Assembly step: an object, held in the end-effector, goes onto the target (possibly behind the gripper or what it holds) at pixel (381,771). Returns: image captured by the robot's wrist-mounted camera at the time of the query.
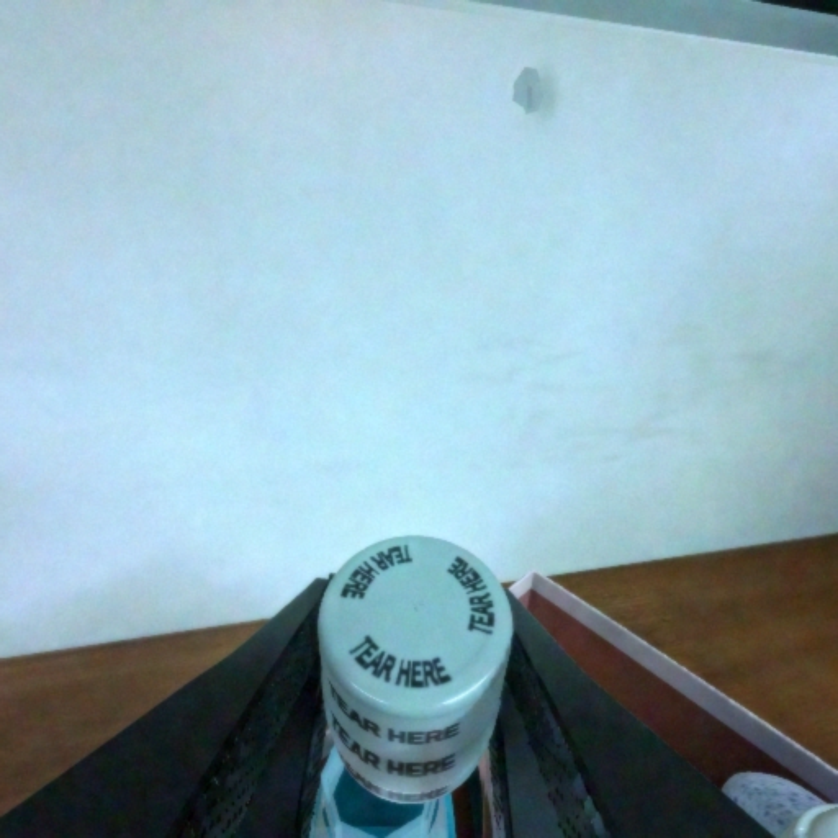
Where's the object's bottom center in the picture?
(410, 704)

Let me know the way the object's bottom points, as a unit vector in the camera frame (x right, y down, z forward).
[-0.04, 0.84, 0.55]

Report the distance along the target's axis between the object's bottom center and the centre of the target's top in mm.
24 mm

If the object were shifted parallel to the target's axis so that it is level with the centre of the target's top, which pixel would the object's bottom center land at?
(408, 772)

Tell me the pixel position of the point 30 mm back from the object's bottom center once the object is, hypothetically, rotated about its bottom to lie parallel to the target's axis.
(415, 593)

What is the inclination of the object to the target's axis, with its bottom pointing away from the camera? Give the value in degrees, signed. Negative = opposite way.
8
